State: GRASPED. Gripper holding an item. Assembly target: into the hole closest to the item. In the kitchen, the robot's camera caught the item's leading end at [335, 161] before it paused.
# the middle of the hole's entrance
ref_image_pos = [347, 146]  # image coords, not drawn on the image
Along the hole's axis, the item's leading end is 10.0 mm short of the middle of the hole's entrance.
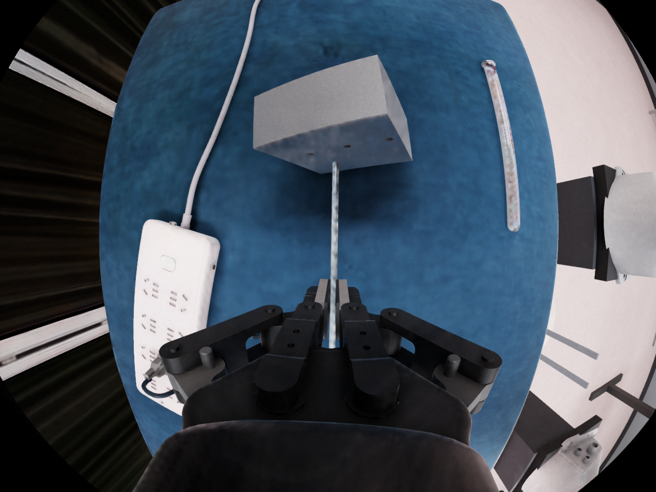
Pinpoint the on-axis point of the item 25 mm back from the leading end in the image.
[335, 198]
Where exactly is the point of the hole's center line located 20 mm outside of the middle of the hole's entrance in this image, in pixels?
[349, 175]
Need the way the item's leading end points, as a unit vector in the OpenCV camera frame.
[0.02, -1.00, 0.01]
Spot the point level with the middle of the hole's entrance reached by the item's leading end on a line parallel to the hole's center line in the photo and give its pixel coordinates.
[334, 147]
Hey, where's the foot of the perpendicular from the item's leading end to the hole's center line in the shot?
[348, 160]
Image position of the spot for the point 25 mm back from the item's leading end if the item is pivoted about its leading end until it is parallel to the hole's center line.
[338, 198]
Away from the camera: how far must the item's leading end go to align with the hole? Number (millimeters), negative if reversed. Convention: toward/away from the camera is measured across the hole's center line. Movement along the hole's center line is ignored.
-1
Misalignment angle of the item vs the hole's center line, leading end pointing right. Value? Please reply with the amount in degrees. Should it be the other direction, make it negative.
4
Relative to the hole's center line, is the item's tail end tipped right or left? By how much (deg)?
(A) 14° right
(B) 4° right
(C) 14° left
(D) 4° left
D
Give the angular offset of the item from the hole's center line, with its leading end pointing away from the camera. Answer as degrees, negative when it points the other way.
4
